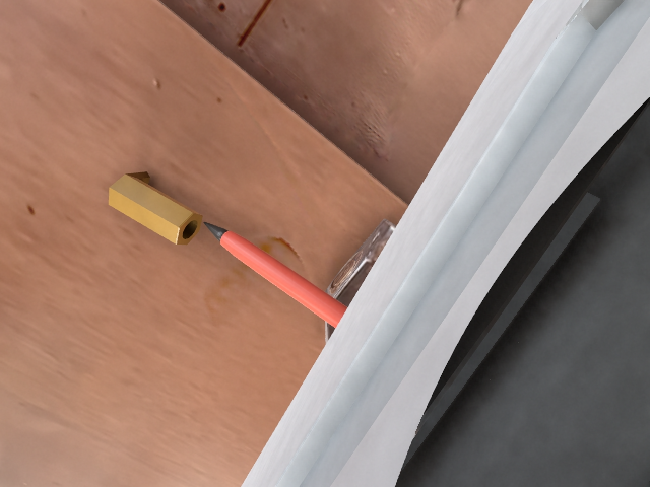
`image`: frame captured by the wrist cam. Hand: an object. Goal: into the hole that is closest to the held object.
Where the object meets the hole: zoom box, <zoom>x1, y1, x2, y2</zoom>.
<zoom>180, 180, 300, 300</zoom>
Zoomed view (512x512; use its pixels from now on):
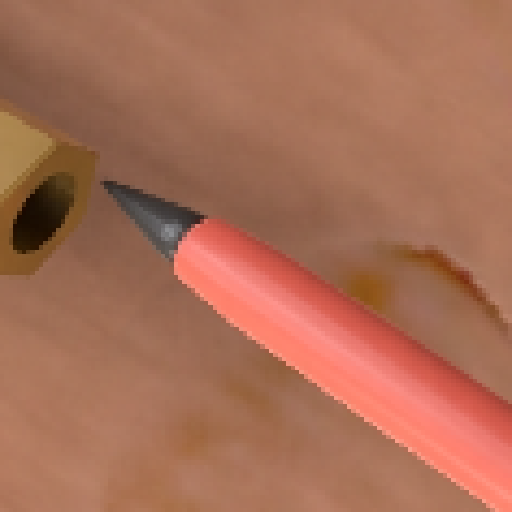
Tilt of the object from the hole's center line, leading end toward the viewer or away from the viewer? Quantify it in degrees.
Away, 9.8 degrees
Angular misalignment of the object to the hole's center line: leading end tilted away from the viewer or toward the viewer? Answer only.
Away
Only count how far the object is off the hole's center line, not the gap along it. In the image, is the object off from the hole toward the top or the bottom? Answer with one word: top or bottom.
top
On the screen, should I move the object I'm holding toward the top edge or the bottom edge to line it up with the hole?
bottom
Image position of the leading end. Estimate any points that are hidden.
[103, 181]
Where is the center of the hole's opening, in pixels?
[44, 212]
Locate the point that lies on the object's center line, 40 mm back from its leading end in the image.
[395, 382]
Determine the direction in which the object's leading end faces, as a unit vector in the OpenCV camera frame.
[-0.82, -0.51, 0.27]
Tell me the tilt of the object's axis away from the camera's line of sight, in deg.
55.4 degrees
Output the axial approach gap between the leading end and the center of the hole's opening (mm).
3 mm
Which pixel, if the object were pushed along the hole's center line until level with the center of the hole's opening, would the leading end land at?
[80, 168]
